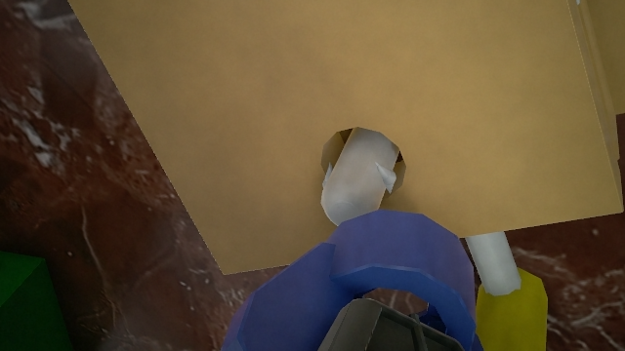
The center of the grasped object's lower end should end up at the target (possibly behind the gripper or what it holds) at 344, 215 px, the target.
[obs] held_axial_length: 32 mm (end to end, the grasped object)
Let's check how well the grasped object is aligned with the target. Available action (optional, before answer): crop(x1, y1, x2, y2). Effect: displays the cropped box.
crop(300, 91, 560, 351)
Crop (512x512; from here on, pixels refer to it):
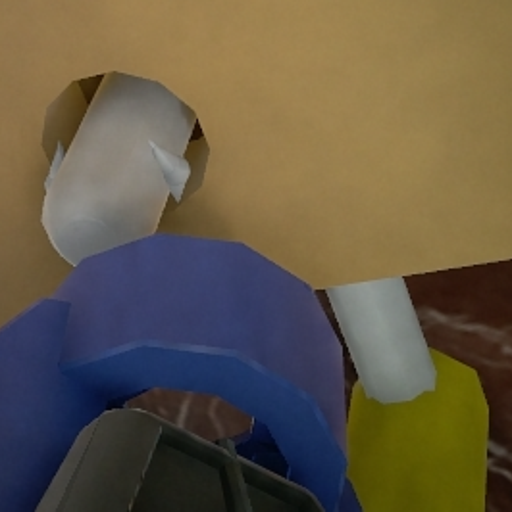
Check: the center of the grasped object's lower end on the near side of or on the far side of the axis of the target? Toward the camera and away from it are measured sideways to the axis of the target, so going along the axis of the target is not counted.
near side
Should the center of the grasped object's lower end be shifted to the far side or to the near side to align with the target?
far side
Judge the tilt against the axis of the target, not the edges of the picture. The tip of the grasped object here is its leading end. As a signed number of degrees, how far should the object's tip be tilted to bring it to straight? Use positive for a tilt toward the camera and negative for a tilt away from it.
+4°
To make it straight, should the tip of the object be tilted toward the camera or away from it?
The tip should be tilted 4° toward the camera.
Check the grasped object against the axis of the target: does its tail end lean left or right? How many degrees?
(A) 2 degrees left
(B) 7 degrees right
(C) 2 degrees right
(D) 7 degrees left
B
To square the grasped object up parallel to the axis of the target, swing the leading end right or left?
right
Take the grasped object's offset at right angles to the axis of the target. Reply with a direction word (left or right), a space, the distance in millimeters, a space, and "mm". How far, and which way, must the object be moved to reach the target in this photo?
left 9.6 mm
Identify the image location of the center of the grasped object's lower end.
(185, 356)
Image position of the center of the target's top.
(87, 245)
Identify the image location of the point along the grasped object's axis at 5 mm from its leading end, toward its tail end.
(181, 402)
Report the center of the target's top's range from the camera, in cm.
11.5 cm
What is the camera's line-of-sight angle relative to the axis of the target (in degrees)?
39 degrees
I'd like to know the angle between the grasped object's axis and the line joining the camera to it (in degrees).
39 degrees
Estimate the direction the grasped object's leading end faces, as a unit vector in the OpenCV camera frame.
[0.15, -0.52, 0.84]
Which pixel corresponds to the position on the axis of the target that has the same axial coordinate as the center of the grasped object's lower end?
(49, 335)
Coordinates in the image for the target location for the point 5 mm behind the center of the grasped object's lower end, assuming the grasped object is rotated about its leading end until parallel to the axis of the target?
(171, 403)
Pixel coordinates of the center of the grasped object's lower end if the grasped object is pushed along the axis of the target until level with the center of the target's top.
(213, 262)
